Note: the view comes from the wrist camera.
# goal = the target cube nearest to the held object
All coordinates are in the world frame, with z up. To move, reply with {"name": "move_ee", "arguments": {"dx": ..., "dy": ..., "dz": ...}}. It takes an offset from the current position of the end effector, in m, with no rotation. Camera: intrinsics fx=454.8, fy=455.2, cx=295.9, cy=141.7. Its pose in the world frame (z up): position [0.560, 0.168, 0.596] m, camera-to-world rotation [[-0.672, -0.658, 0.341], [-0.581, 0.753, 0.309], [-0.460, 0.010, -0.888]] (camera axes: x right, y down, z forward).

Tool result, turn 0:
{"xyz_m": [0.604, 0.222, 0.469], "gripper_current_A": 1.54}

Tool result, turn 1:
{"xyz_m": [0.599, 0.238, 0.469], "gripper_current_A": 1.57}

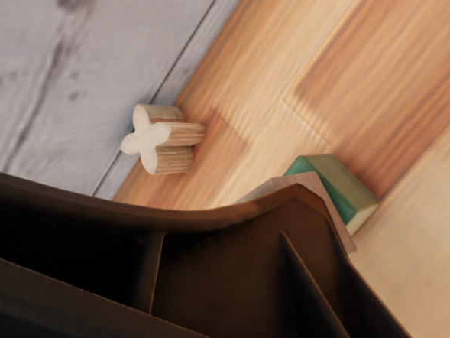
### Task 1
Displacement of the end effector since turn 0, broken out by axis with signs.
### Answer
[-0.005, 0.016, 0.000]
